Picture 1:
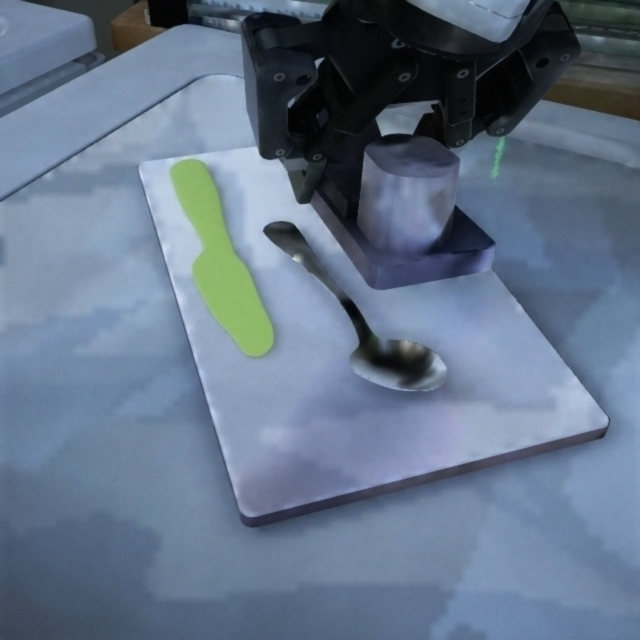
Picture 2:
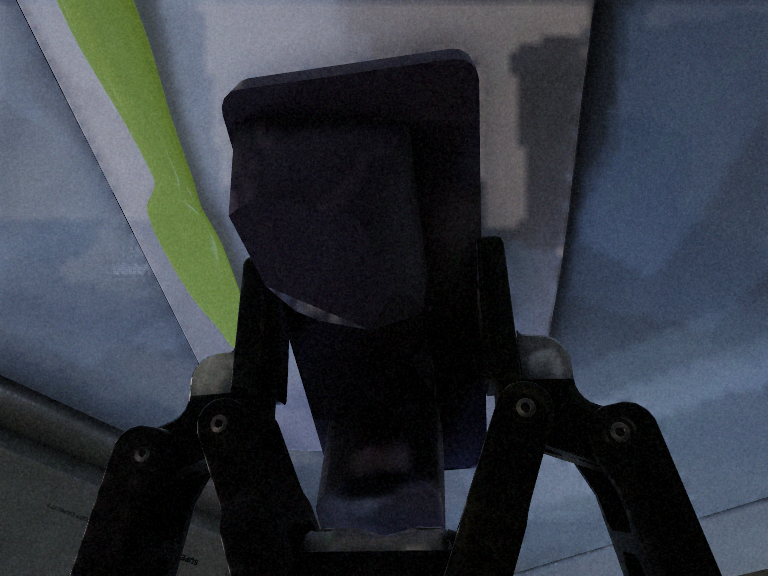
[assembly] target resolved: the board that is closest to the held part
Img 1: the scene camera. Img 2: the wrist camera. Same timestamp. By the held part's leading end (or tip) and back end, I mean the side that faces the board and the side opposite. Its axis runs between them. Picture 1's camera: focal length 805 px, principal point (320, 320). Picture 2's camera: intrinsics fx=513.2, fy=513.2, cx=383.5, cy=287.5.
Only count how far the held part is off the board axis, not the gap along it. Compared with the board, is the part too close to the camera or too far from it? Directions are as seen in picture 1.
Too far
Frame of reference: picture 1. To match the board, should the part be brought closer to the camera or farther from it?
Closer
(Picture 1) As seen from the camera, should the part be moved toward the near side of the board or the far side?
near
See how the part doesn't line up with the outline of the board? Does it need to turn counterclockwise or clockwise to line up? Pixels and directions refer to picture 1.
clockwise
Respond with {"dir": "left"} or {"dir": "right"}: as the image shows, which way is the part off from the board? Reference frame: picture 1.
{"dir": "right"}
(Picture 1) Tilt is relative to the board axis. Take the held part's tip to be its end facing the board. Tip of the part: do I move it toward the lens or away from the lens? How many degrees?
Away from the lens, 5°
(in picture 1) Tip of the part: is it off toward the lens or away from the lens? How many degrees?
Toward the lens, 5°
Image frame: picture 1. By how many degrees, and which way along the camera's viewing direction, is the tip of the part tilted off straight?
5° toward the camera
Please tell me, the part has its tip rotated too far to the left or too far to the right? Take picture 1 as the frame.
Too far to the left.
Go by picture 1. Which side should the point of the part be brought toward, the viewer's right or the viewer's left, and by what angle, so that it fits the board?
The viewer's right, 3°
